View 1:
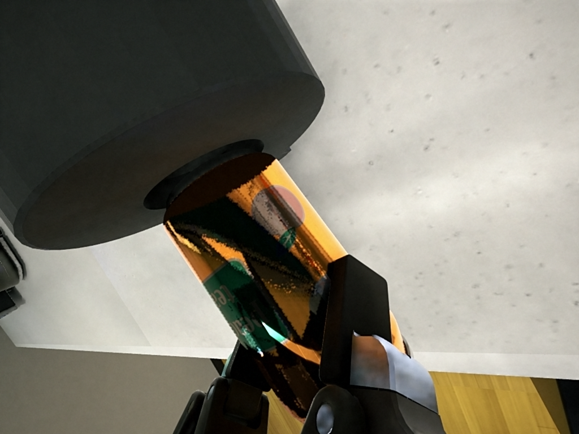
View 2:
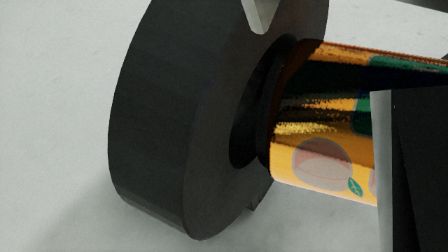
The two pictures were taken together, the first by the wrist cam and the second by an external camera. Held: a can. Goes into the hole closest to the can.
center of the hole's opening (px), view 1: [210, 176]
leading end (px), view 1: [217, 183]
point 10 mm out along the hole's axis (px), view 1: [221, 195]
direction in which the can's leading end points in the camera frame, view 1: [-0.59, -0.80, 0.08]
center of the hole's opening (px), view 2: [265, 102]
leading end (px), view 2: [276, 106]
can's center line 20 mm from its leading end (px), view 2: [324, 116]
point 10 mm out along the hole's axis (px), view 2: [287, 111]
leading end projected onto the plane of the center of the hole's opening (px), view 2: [266, 102]
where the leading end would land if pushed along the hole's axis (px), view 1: [212, 175]
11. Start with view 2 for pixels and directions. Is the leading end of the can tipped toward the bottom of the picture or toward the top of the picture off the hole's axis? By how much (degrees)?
10.3° down
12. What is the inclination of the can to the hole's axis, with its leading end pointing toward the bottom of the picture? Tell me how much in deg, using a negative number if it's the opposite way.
+10.3
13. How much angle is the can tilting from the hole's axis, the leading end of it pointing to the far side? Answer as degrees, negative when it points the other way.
-0.2
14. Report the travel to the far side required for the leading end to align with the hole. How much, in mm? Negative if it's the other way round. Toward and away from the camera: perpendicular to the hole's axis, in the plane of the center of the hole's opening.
-1.1
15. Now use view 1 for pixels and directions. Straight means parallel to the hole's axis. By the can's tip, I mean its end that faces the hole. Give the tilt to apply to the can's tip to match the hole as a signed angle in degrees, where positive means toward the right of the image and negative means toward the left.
+2.8°
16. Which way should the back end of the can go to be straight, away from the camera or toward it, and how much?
Away from the camera, 9.9 degrees.
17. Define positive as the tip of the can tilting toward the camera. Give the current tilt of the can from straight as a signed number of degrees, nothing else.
-9.9
